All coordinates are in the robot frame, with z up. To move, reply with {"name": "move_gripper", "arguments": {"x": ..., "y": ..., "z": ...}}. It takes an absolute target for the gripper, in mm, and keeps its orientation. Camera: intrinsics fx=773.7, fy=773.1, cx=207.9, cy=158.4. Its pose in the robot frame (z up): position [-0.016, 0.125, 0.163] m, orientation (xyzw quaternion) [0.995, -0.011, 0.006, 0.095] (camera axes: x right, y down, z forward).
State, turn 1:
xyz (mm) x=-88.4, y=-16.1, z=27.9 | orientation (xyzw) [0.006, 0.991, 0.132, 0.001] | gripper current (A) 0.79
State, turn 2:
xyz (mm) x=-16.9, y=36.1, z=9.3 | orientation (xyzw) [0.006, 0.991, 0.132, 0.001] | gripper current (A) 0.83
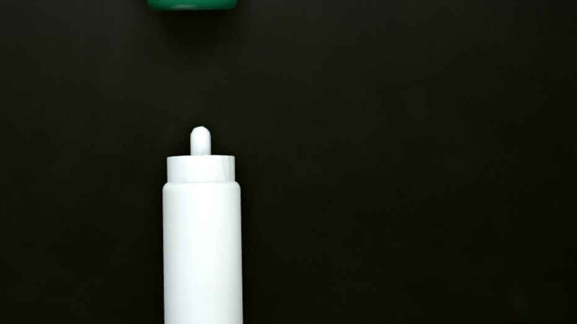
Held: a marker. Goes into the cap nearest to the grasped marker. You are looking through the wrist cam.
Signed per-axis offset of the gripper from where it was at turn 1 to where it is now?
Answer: x=71.5, y=52.2, z=-18.6
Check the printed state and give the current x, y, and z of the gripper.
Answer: x=-16.9, y=36.1, z=9.3
